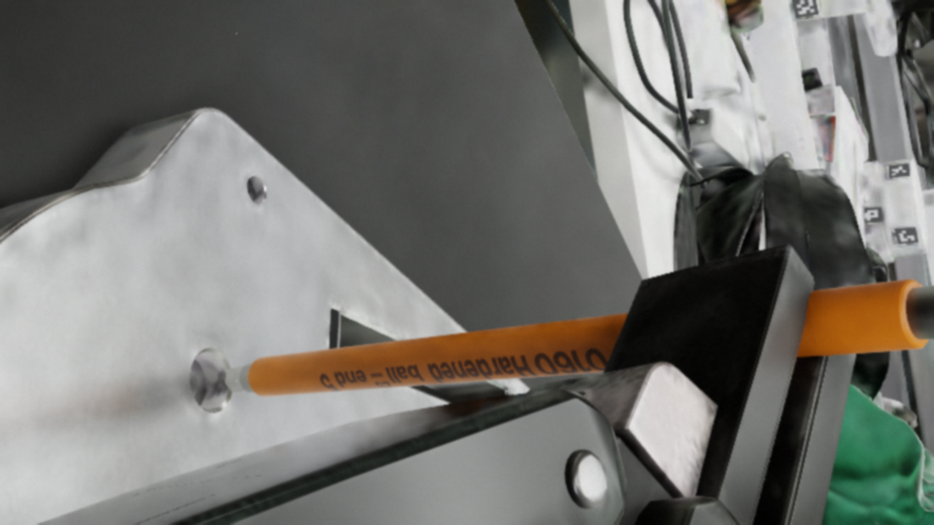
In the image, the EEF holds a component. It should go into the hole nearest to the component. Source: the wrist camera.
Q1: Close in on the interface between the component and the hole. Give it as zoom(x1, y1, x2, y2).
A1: zoom(140, 270, 380, 510)
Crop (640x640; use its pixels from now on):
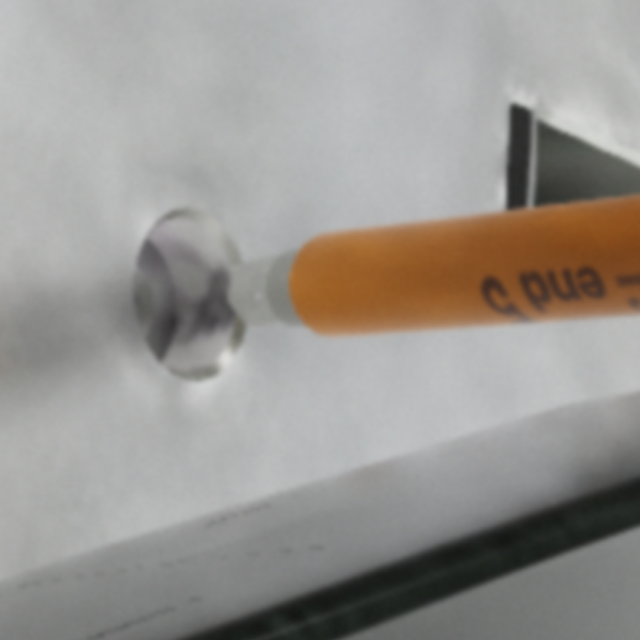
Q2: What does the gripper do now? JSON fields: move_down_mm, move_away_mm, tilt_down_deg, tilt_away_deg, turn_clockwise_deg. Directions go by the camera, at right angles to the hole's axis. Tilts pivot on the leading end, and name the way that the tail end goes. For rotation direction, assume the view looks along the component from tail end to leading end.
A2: {"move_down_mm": -0.5, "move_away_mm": -0.5, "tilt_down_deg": -1, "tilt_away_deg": 20, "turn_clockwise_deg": 0}
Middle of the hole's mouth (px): (192, 294)
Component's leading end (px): (250, 292)
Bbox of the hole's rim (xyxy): [139, 216, 243, 372]
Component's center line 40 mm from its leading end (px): (573, 260)
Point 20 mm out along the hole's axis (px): (408, 264)
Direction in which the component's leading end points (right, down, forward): [-0.68, 0.13, 0.72]
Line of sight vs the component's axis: 31 deg
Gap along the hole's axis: 5.0 mm
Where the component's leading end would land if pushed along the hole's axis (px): (197, 300)
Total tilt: 20 deg
